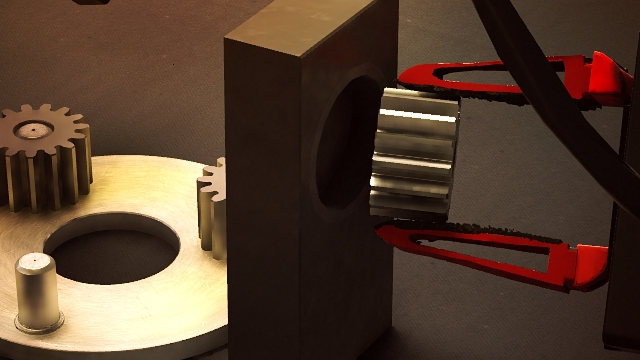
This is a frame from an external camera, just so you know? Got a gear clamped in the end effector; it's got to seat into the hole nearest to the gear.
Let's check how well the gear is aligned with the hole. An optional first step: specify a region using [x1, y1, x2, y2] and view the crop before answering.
[260, 40, 500, 280]
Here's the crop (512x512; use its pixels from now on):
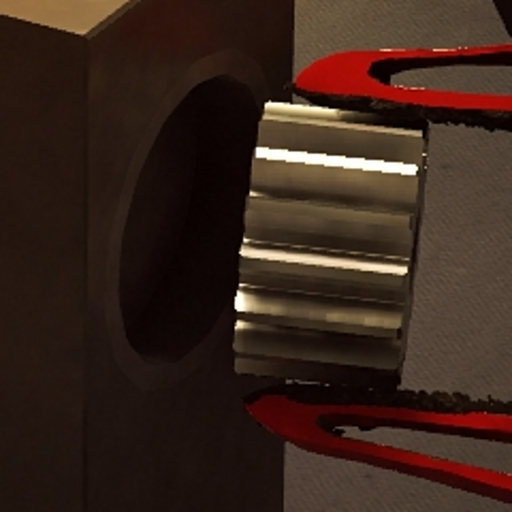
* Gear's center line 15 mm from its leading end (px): (347, 248)
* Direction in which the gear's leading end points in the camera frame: [-0.99, -0.11, 0.09]
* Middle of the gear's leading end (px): (250, 237)
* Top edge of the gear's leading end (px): (266, 101)
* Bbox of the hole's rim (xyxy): [118, 74, 264, 364]
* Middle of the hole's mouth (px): (193, 220)
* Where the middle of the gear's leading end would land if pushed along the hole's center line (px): (191, 221)

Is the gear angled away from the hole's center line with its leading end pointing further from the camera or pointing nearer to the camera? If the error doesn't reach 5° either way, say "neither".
Nearer

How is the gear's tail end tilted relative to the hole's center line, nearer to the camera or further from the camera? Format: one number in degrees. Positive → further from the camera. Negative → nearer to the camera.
21

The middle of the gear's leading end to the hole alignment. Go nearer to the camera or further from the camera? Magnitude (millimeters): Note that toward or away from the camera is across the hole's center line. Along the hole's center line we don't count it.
0.6 mm further
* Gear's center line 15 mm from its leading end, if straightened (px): (336, 260)

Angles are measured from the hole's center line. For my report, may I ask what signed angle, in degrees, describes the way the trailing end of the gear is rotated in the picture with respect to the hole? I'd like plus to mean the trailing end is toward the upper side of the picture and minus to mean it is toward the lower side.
+9°

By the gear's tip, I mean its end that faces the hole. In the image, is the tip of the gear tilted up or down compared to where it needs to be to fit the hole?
down
